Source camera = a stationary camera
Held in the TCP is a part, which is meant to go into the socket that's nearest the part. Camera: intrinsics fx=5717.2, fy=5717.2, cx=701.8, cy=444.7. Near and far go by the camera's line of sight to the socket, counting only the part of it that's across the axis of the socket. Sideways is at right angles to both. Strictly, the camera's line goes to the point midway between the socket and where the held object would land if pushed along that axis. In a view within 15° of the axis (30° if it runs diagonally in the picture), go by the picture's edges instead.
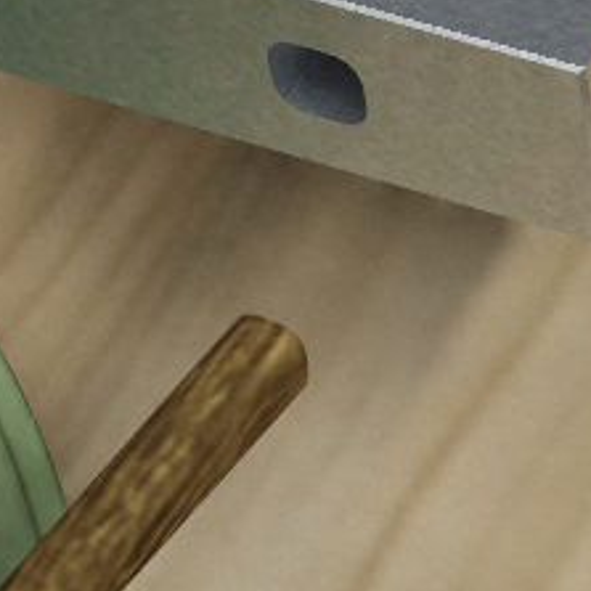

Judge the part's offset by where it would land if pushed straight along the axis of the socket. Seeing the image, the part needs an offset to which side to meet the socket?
The left

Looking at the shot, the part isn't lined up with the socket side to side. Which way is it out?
Right

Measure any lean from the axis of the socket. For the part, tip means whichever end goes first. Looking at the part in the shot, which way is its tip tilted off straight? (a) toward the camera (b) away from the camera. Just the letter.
b

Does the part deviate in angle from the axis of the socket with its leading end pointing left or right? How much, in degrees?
Right, 9°

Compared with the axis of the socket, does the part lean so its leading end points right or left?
Right
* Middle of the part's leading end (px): (276, 347)
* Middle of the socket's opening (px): (317, 83)
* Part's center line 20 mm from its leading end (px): (141, 497)
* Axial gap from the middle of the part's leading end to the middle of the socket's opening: 0.0259 m
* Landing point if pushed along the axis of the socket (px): (406, 127)
